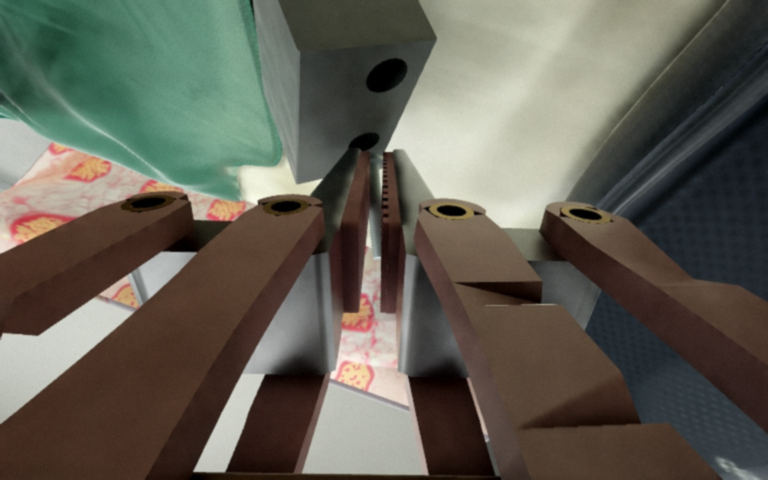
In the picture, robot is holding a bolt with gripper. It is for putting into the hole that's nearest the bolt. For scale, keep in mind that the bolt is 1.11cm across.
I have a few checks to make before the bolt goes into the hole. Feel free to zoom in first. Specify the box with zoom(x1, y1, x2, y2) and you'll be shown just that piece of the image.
zoom(310, 130, 480, 300)
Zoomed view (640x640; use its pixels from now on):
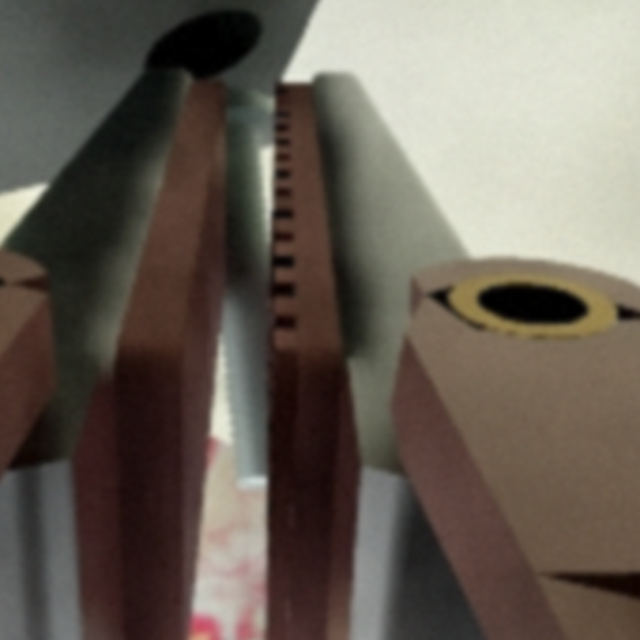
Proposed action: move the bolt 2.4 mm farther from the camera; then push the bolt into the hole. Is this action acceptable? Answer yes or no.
No. That move goes the wrong way. Tilt the bolt's tail end 15° right, pivoting on its leading end. Shift the bolt 2.4 mm closer to the camera. Then push it straight in.
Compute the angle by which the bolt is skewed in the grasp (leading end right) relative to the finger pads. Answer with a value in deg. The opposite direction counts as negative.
-8
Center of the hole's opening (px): [203, 48]
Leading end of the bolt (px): [224, 100]
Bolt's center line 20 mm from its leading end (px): [247, 299]
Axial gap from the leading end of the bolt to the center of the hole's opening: 4.6 mm
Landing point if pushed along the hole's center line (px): [207, 60]
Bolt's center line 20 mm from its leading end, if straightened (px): [300, 286]
